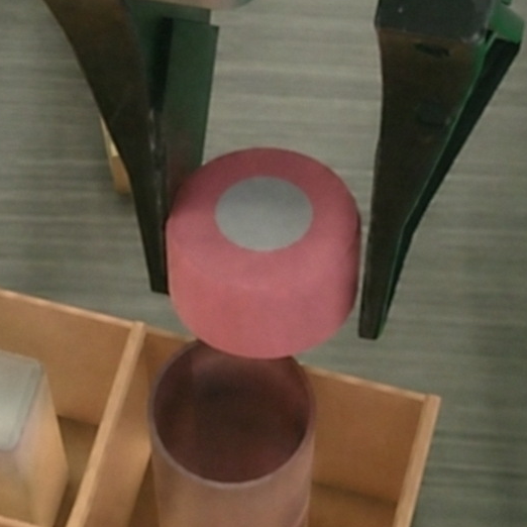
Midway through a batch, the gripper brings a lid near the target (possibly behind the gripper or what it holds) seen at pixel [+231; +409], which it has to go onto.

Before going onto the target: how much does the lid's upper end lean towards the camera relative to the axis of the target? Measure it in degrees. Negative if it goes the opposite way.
-13

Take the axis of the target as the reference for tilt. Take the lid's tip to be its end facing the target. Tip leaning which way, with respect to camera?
Toward the camera.

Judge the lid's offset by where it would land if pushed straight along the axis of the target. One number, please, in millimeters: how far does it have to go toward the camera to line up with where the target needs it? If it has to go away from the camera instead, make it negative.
+19.8 mm

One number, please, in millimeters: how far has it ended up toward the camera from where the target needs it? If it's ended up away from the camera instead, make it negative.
-19.8 mm

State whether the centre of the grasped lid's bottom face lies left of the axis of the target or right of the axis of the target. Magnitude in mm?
7.6 mm right

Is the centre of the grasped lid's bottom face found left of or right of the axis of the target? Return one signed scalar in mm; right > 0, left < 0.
7.6

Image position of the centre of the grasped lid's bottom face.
(263, 281)

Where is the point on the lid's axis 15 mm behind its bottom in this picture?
(263, 241)

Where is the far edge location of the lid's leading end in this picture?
(263, 209)

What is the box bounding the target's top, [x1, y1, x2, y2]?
[146, 331, 316, 489]

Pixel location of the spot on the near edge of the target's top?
(231, 490)

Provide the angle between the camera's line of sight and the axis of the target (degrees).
22

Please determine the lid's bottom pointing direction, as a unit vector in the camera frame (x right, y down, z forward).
[0.04, 0.61, 0.79]

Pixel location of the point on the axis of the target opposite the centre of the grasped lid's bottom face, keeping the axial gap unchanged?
(230, 359)

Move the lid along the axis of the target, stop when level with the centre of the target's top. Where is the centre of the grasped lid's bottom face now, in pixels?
(262, 335)

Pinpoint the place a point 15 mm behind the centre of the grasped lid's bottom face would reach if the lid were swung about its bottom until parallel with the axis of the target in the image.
(264, 253)
